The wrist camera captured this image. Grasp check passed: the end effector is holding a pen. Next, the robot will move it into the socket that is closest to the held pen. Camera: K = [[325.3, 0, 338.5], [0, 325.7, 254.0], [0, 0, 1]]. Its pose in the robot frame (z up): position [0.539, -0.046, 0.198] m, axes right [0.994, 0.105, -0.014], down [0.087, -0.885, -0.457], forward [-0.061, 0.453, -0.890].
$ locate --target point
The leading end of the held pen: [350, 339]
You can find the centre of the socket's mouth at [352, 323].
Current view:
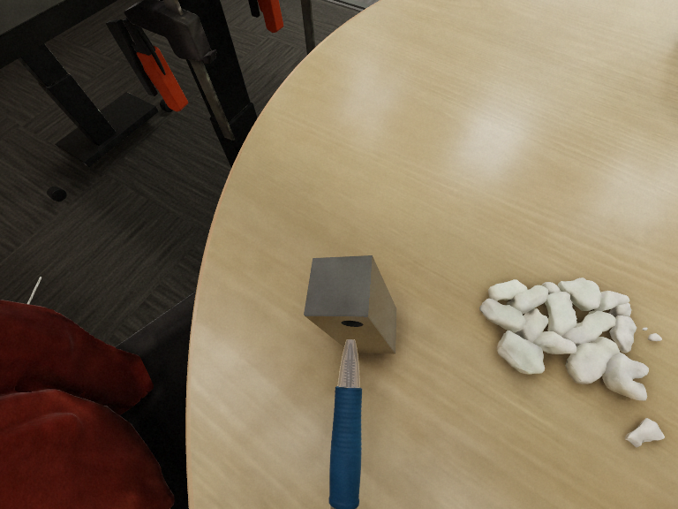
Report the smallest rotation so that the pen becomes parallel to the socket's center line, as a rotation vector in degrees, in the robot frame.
[-9, 0, -3]
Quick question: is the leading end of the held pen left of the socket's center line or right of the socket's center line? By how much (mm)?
0.0 mm
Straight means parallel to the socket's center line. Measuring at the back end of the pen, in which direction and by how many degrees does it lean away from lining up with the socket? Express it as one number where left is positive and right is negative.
-3.2°
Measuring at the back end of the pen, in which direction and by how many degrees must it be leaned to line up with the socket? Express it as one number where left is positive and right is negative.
+3.2°
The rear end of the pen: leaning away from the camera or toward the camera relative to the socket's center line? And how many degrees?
away, 9.4°
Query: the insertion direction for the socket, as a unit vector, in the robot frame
[0.00, 1.00, 0.00]
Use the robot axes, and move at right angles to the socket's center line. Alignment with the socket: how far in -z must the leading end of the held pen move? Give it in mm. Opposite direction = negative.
-0.3
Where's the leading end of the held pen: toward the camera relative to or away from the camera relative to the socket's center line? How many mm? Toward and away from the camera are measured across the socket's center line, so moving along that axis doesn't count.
away, 0.3 mm
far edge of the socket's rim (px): [351, 326]
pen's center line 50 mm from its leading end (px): [346, 479]
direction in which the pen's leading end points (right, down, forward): [0.05, -0.95, 0.30]
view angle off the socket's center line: 74.8°
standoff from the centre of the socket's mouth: 6.5 mm
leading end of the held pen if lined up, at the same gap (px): [350, 339]
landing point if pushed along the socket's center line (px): [352, 324]
